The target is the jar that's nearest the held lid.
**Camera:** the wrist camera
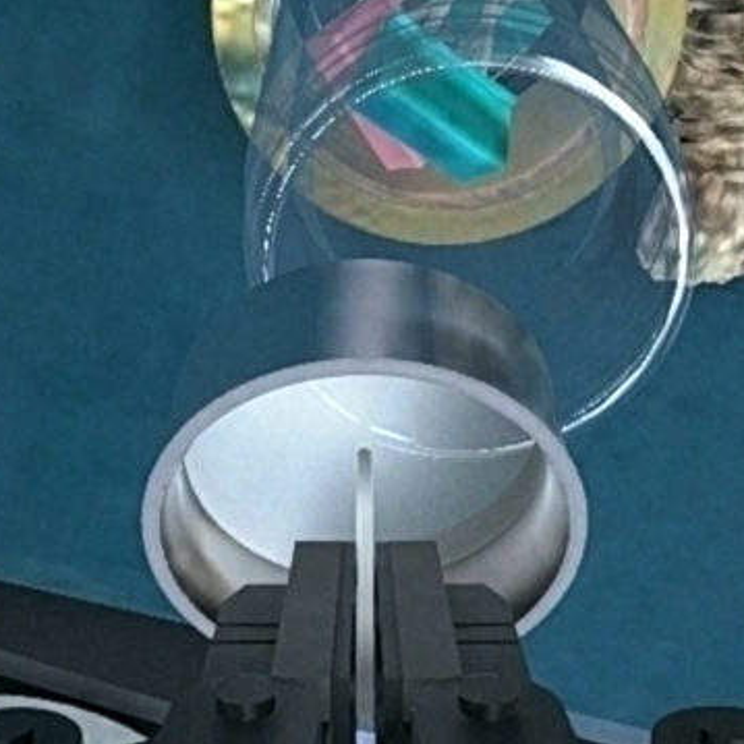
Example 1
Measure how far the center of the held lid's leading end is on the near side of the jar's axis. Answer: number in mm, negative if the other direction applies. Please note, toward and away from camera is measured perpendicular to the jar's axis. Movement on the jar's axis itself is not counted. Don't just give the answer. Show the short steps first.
Leading end at [364, 418], jar at [472, 271]
Gap along the axis ≈ 22.9 mm
Pushed straight in, it lands at [364, 339]
Its miss has a component of 59.1 px to the far side
Scale that way ≈ 6.66 px/mm
Offset = 59.1 / 6.66 = 8.9 mm
Final answer: -8.9
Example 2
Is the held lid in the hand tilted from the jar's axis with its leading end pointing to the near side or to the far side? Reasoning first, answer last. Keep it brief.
If it were straight, the held lid would be seen about 29° from end-on
It's seen about 39° from end-on
Its back end leans 39 - 29 = 10° to the far side, so its leading end points to the near side
Final answer: Near side
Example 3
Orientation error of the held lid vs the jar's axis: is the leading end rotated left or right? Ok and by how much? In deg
Right, 1°
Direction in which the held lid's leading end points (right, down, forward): [0.00, -0.66, 0.75]
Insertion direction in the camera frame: [0.00, -0.51, 0.86]
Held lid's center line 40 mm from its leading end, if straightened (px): [363, 608]
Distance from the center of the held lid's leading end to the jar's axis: 17.8 mm
